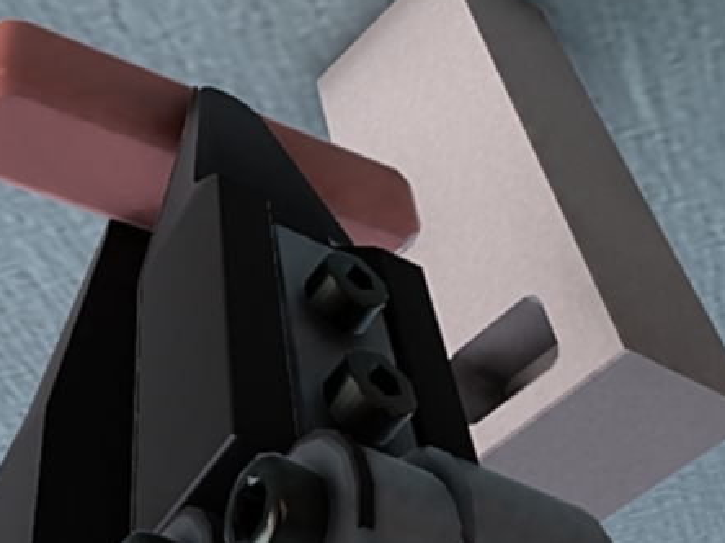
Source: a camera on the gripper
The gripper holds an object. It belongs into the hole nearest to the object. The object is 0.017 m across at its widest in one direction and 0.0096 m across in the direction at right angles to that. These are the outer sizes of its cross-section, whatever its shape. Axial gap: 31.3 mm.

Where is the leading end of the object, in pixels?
(381, 238)
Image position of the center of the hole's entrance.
(500, 359)
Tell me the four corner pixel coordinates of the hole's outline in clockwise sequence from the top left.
(443, 361), (535, 287), (564, 357), (465, 432)
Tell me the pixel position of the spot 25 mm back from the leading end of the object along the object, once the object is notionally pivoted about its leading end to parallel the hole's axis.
(219, 159)
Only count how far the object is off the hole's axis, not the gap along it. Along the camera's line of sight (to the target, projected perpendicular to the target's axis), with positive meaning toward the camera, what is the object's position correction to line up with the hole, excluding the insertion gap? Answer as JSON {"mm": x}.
{"mm": -7.6}
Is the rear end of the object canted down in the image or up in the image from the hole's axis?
Down
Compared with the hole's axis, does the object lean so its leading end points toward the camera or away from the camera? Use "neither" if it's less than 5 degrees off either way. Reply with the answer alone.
neither
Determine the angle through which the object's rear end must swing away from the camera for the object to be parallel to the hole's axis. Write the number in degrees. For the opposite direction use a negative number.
1
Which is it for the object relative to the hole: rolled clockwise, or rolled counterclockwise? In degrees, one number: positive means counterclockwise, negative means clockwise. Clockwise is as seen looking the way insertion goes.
-7
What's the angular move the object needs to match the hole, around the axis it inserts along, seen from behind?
7 degrees counterclockwise
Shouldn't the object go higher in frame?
No
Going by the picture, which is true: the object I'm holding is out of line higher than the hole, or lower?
higher
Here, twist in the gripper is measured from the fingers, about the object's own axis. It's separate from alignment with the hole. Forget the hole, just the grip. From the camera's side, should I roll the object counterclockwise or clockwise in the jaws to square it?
counterclockwise
